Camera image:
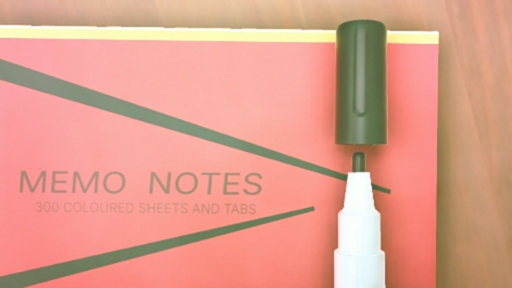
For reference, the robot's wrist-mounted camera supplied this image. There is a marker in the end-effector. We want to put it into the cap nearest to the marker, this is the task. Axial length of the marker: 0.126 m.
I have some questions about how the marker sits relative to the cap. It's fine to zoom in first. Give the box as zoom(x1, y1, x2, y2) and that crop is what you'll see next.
zoom(300, 90, 440, 230)
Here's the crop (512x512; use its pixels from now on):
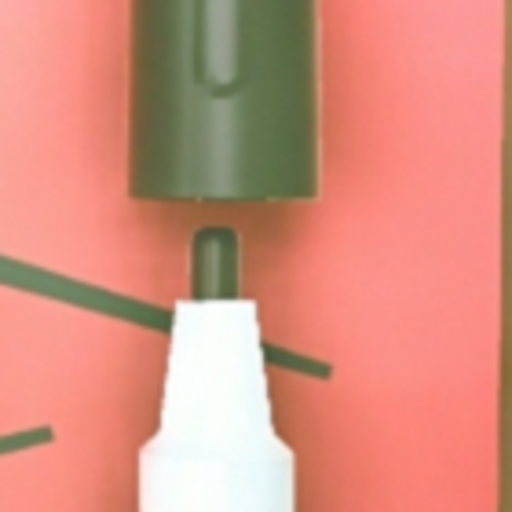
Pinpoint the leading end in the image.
x=214, y=226
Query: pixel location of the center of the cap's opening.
x=221, y=200
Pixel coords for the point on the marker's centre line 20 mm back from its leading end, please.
x=215, y=476
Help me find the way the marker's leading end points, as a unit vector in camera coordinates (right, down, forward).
[0.00, -1.00, 0.01]
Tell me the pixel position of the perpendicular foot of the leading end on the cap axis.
x=221, y=226
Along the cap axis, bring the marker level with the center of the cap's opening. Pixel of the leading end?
x=215, y=200
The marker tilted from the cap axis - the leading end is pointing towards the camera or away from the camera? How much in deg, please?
0°
